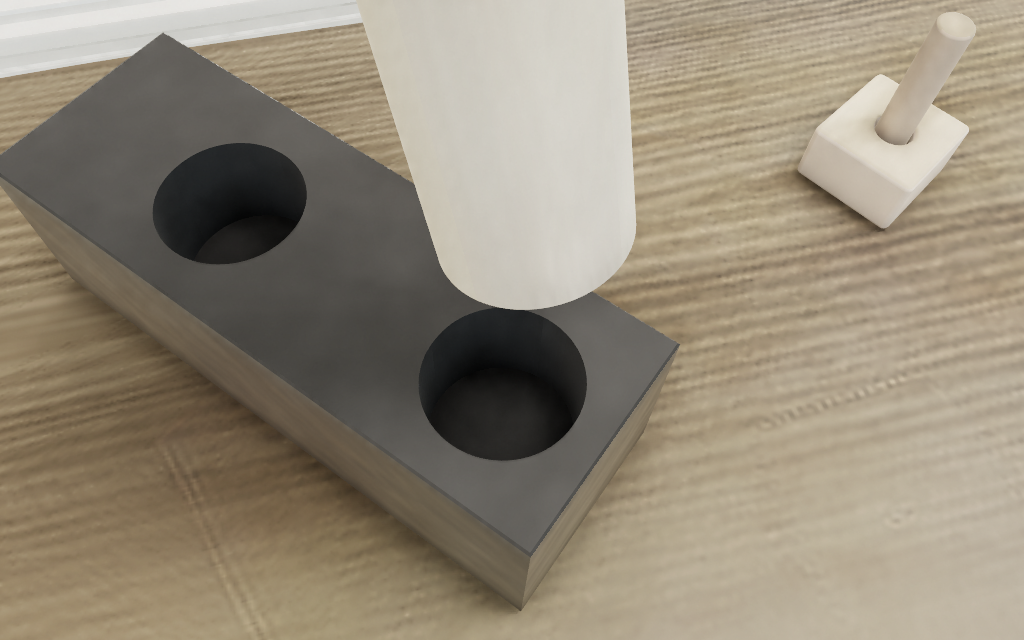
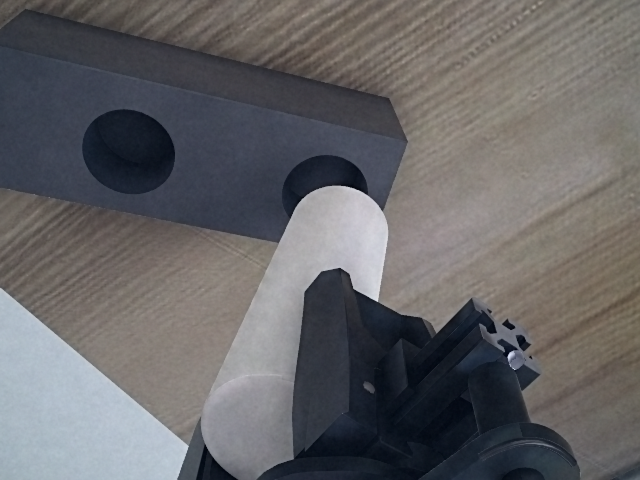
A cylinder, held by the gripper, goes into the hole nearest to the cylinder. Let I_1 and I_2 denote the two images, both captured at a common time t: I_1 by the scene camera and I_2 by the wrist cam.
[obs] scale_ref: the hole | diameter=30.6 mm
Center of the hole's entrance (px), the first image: [502, 380]
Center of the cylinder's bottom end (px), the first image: [535, 231]
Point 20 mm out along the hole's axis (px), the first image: [505, 326]
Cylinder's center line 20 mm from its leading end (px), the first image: [513, 124]
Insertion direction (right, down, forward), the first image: [-0.03, 0.50, 0.87]
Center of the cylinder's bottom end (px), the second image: [339, 230]
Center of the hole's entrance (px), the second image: [324, 195]
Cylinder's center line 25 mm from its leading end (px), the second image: [326, 271]
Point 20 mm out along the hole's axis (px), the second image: [329, 223]
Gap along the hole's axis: 37.5 mm
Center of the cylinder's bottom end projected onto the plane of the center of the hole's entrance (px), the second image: [329, 176]
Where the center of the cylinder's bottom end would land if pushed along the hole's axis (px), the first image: [524, 350]
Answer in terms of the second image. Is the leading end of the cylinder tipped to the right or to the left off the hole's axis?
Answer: Right
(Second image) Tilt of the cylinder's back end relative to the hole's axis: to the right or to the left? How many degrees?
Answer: 12° left
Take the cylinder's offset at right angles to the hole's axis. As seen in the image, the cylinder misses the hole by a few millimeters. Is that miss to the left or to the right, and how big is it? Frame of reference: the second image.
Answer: To the right, 2.7 mm
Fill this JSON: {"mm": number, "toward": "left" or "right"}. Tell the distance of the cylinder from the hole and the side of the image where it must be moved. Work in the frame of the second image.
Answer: {"mm": 2.7, "toward": "left"}
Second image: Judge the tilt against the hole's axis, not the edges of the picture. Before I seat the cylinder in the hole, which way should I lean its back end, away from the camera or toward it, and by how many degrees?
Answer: Away from the camera, by 6 degrees.
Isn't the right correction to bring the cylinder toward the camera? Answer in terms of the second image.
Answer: No
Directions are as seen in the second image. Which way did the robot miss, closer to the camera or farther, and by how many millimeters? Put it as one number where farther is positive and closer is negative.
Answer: -6.9 mm
